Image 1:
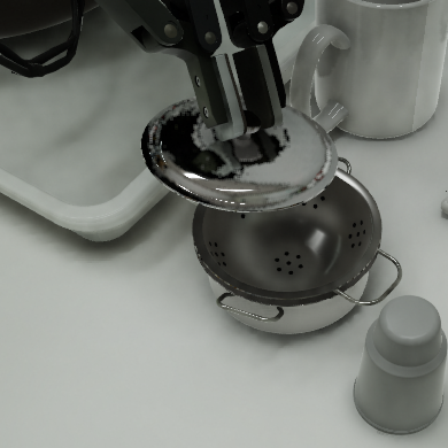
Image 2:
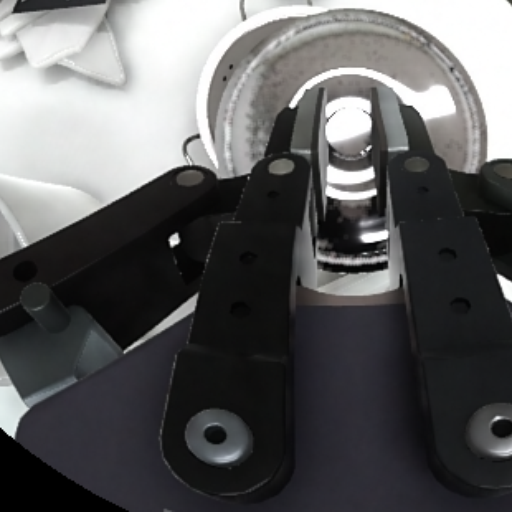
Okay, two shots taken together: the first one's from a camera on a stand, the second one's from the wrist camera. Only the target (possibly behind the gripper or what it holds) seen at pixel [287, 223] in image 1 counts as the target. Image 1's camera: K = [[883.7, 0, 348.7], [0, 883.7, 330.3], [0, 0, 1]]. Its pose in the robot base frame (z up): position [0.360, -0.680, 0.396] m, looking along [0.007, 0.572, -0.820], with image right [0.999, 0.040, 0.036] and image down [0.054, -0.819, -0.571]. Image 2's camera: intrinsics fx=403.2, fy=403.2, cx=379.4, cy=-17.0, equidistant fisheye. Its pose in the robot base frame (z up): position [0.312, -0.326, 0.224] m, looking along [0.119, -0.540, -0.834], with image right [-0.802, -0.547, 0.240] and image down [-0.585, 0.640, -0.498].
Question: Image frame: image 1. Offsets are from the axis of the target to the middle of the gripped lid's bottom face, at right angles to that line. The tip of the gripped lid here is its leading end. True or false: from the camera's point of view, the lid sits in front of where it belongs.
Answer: False

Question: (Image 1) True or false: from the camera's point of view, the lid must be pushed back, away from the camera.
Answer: False

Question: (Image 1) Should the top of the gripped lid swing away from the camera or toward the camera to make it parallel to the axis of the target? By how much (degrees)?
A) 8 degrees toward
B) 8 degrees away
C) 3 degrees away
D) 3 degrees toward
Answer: A

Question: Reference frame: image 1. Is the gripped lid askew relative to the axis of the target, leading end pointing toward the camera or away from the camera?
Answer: Toward

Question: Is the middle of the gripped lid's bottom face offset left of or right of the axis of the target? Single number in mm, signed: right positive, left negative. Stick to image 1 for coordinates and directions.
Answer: -21

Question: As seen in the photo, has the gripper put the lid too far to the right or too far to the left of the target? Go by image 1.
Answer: It has put it too far to the left.

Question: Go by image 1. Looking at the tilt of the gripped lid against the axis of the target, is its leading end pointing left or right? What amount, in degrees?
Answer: Left, 8 degrees

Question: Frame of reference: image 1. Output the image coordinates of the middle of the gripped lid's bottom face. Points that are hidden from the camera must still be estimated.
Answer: (241, 150)

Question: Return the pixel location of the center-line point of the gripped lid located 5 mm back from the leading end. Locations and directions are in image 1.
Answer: (241, 141)

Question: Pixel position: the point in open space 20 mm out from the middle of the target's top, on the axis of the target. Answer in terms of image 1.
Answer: (286, 197)

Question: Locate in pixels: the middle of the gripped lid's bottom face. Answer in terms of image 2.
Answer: (351, 137)

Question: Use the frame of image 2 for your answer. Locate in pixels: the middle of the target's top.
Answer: (306, 104)

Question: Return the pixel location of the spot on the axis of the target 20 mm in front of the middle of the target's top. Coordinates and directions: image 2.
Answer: (309, 93)

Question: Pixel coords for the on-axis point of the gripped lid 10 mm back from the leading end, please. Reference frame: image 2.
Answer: (350, 134)

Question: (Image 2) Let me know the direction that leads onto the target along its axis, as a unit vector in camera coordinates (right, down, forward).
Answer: [-0.24, 0.50, 0.83]

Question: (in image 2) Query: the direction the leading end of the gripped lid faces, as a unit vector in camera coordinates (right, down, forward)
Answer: [-0.06, 0.45, 0.89]

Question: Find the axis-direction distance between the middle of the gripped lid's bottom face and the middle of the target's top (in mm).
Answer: 42 mm

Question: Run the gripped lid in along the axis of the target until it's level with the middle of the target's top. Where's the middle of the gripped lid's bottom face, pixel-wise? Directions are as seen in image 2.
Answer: (334, 150)

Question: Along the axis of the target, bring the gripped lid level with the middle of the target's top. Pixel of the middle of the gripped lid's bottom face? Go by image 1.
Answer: (246, 207)
